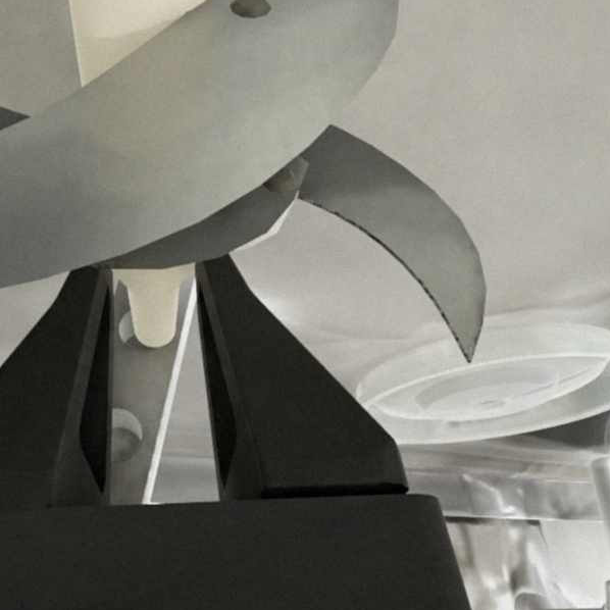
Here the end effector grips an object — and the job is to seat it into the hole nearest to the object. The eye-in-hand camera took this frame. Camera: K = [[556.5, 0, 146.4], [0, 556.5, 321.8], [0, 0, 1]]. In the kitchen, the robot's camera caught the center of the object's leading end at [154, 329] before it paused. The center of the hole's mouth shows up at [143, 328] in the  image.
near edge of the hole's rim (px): [143, 350]
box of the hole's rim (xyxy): [119, 307, 168, 350]
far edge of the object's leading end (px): [154, 312]
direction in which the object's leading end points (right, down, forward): [0.03, 0.53, 0.85]
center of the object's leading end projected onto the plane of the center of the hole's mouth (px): [154, 334]

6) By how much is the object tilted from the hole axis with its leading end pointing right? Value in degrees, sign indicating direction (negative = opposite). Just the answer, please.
1

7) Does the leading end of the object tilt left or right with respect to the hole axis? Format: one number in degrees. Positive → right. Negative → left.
1

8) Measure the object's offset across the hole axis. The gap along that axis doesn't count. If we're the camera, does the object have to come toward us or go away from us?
away from us

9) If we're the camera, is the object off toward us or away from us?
toward us

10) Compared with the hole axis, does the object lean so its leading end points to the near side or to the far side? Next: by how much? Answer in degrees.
near side, 4 degrees
